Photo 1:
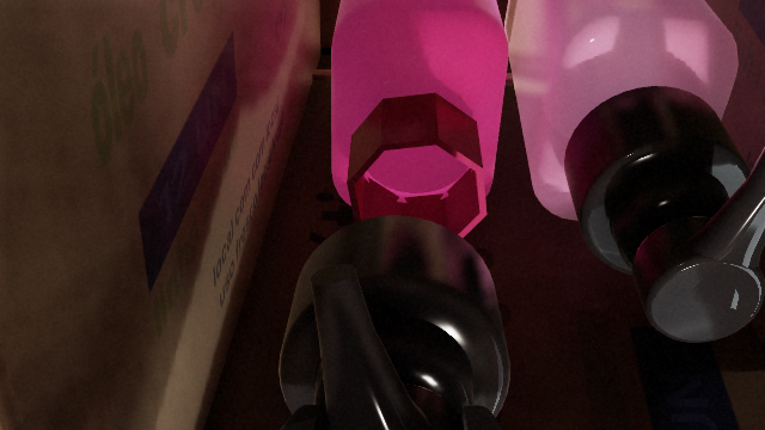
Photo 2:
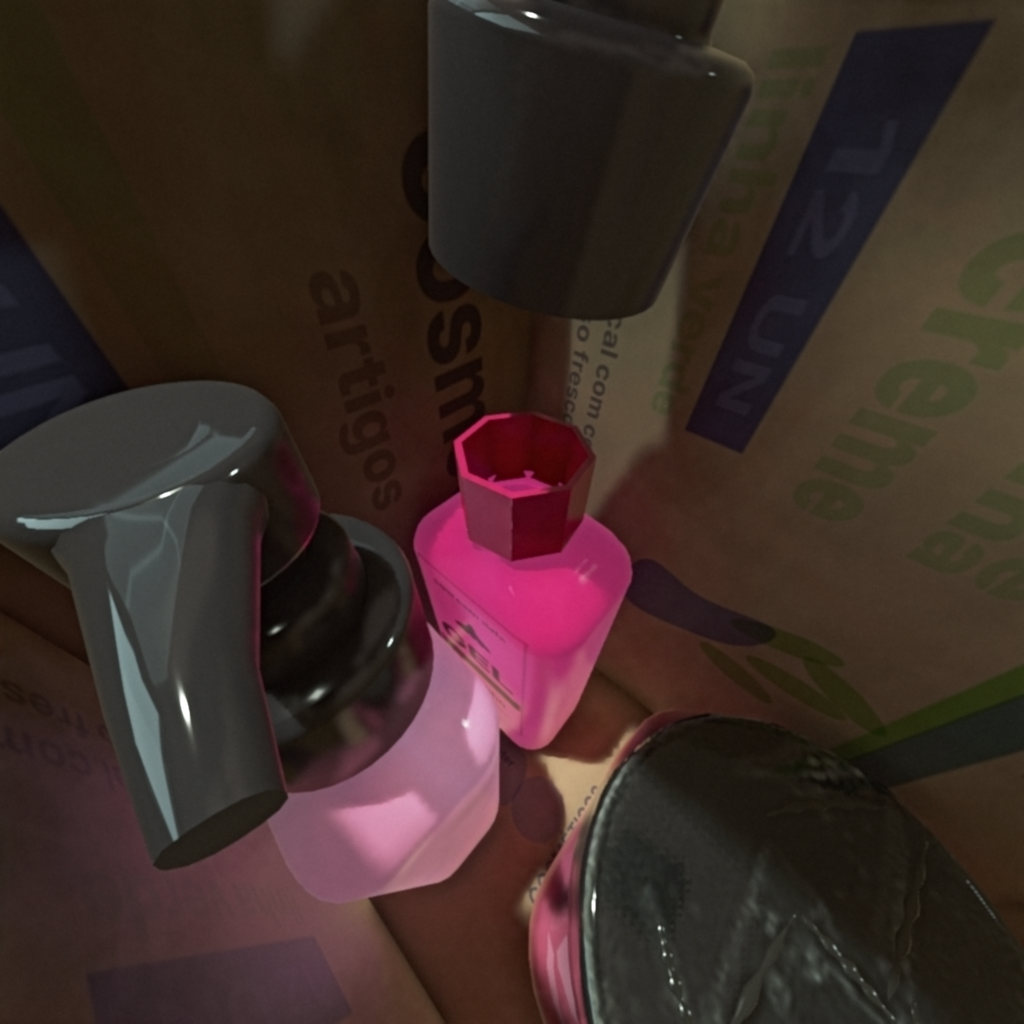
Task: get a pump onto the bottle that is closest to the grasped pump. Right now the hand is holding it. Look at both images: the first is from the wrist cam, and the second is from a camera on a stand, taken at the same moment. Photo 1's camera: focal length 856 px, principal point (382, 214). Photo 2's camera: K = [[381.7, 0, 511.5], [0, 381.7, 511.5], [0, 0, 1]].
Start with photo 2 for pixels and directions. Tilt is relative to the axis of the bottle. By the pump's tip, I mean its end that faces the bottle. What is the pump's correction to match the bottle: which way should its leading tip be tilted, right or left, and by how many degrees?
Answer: Right, 10 degrees
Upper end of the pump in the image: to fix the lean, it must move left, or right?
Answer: left
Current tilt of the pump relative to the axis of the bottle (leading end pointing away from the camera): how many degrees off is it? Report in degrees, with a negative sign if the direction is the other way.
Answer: 7
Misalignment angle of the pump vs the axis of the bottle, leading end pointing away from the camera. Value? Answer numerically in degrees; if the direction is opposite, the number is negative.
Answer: 7
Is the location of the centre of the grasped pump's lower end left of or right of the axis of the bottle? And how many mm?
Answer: right, 2.3 mm
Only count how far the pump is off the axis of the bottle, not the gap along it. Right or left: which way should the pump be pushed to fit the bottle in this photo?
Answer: It should be pushed to the left.
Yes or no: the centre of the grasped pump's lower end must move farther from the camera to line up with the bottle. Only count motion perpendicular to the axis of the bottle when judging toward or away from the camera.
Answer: no
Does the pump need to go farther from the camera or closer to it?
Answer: Closer to the camera, by 3.5 mm.
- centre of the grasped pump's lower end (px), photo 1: (395, 307)
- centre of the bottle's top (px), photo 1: (417, 199)
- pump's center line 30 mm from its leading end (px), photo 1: (393, 413)
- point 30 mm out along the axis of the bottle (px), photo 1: (418, 295)
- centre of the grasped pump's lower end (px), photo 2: (547, 257)
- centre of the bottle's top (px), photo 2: (523, 448)
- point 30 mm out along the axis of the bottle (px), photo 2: (530, 287)
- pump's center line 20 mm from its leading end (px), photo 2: (592, 55)
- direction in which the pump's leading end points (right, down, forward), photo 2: [-0.17, 0.58, 0.80]
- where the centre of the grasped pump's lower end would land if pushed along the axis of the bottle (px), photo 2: (535, 439)
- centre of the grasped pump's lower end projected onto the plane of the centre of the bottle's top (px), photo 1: (397, 199)
